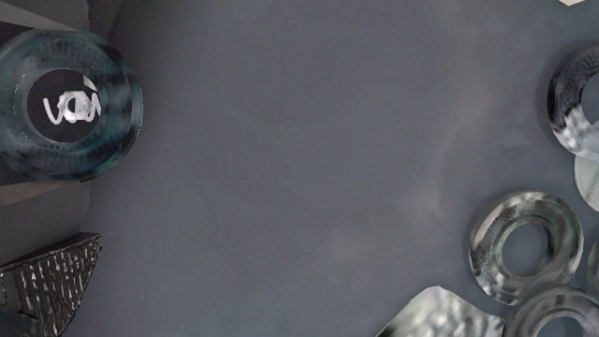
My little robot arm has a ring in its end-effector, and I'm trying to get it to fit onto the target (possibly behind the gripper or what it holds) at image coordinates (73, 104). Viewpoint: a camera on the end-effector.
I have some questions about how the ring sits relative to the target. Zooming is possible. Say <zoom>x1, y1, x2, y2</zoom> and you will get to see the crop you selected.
<zoom>0, 0, 270, 270</zoom>
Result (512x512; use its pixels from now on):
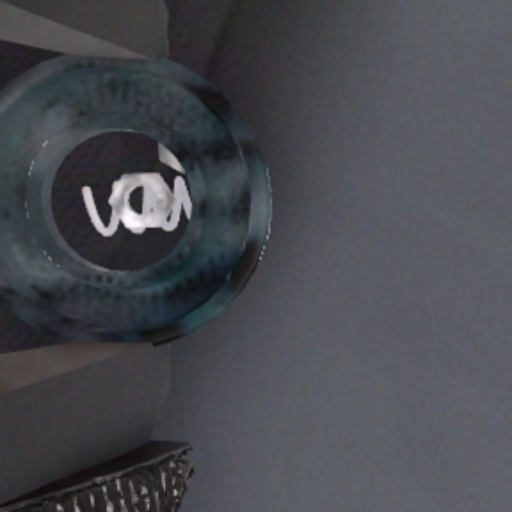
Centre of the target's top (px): [140, 199]
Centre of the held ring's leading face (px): [124, 201]
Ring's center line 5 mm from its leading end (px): [117, 200]
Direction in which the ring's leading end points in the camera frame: [-0.14, -0.08, 0.99]
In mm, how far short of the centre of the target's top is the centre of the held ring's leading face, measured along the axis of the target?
Hard to tell from nearly end-on: about 0 to 20 mm. A side view would settle it.
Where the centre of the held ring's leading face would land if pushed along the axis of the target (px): [128, 201]
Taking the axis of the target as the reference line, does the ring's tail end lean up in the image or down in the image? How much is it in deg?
Up, 2°
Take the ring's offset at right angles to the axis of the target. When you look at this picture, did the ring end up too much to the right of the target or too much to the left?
left
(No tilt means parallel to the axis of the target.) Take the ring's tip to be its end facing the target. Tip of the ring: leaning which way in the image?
Right
